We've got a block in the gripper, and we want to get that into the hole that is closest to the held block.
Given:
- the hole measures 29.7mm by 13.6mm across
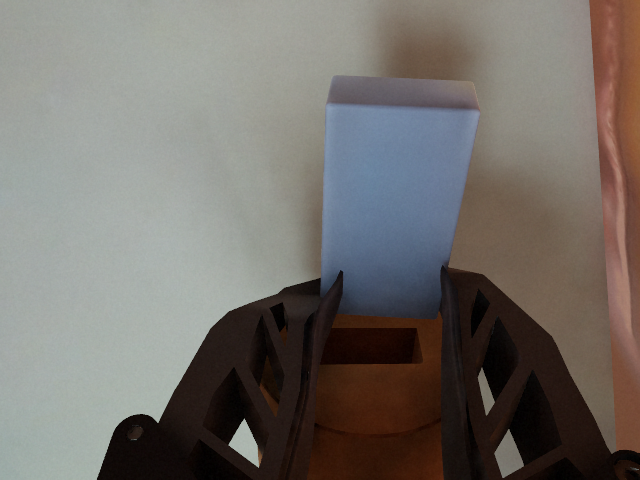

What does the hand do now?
Tilt the block's back end 6° further from the camera, pivoting on its leading end. Turn it 6° anticlockwise, as seen from its back end. Move the block 2.7 mm to the left and 2.9 mm nearer to the camera. Then push it straight in.
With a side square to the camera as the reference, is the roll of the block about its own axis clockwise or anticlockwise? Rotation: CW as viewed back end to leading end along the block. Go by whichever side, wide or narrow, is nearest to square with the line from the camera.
Anticlockwise
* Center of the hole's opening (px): [364, 345]
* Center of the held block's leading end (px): [378, 302]
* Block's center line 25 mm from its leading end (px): [387, 223]
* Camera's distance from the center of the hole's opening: 16.0 cm
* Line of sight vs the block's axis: 45°
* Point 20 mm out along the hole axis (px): [369, 284]
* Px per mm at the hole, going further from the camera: 2.7
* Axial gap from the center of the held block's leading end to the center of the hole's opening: 12.5 mm
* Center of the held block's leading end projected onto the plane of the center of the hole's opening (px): [375, 339]
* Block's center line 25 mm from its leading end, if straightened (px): [387, 217]
